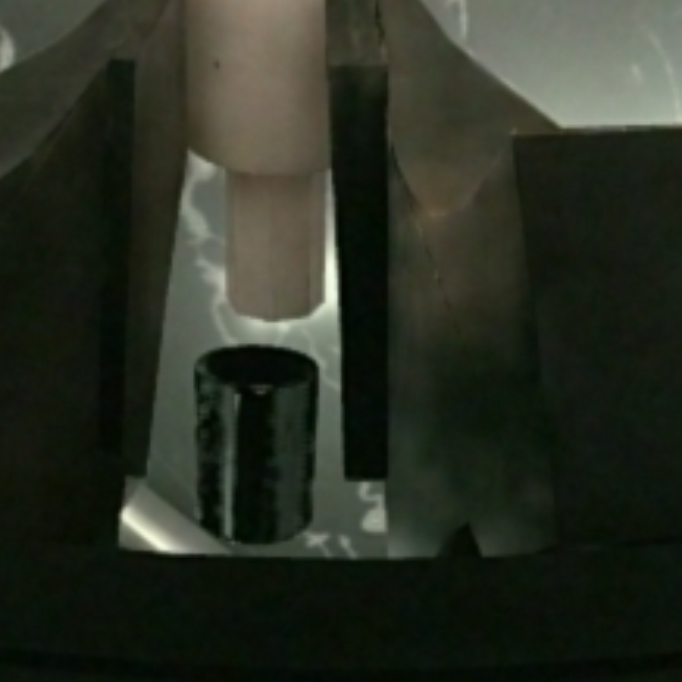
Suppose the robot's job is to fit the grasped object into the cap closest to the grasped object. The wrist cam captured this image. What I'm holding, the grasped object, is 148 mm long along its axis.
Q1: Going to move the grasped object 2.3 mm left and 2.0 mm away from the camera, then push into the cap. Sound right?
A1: Not yet. Swing the grasped object's tail end 9° away from the camera, pivoting on its leading end. Then make that move, and slide it straight in.
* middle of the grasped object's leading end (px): (275, 300)
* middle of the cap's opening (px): (257, 365)
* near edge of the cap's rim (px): (256, 385)
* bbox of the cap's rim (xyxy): [204, 346, 309, 385]
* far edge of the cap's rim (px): (257, 346)
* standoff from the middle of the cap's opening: 10.6 mm
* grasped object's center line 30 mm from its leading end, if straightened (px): (280, 82)
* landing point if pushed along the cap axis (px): (273, 371)
